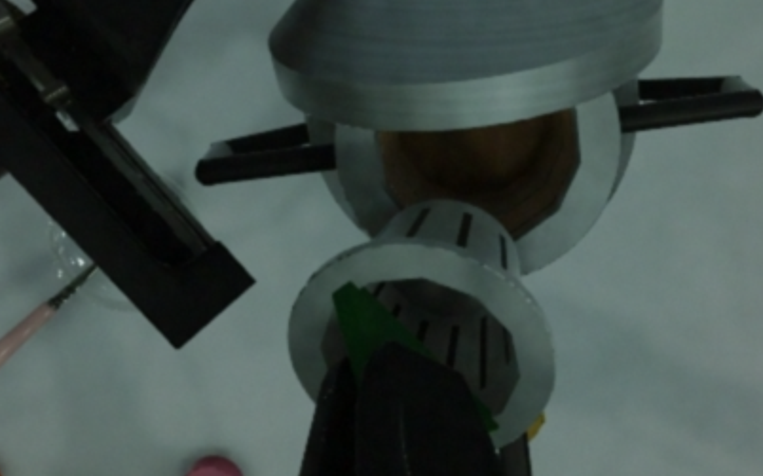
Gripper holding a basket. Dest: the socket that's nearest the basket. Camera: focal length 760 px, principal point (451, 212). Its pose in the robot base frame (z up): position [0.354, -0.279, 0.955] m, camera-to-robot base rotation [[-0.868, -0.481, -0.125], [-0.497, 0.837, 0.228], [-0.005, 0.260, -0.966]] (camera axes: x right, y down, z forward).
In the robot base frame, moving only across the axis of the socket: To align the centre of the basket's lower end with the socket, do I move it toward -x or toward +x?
+x
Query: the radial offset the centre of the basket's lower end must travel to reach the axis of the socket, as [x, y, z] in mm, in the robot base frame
[7.0, -26.7, 0.0]
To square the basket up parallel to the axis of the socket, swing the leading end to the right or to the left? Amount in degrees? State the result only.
8° left
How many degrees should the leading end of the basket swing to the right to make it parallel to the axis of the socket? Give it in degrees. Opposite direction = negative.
-8
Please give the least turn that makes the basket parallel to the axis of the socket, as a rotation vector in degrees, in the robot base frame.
[16, 0, 0]
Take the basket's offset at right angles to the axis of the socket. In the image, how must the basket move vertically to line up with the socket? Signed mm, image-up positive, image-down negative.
+27 mm
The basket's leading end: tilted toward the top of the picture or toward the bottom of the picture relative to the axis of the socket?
Up
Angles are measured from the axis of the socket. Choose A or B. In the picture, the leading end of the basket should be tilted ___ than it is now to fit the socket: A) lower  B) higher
A
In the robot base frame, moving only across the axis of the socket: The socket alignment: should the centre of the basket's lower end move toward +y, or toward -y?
-y
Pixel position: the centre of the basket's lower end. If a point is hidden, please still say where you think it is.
(447, 261)
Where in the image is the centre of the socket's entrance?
(478, 148)
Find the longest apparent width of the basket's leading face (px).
144
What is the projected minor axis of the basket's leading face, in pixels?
119
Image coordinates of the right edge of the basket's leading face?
(519, 267)
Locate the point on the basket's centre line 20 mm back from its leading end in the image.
(433, 310)
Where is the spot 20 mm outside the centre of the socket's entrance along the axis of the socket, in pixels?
(480, 165)
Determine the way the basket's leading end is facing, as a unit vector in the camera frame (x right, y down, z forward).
[0.15, -0.48, 0.86]
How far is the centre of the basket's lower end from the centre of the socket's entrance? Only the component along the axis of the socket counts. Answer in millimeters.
Can't tell exactly from nearly end-on: roughly 0 to 10 mm. A side view would help.
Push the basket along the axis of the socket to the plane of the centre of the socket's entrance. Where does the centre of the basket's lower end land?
(447, 255)
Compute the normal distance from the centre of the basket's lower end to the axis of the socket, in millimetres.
28
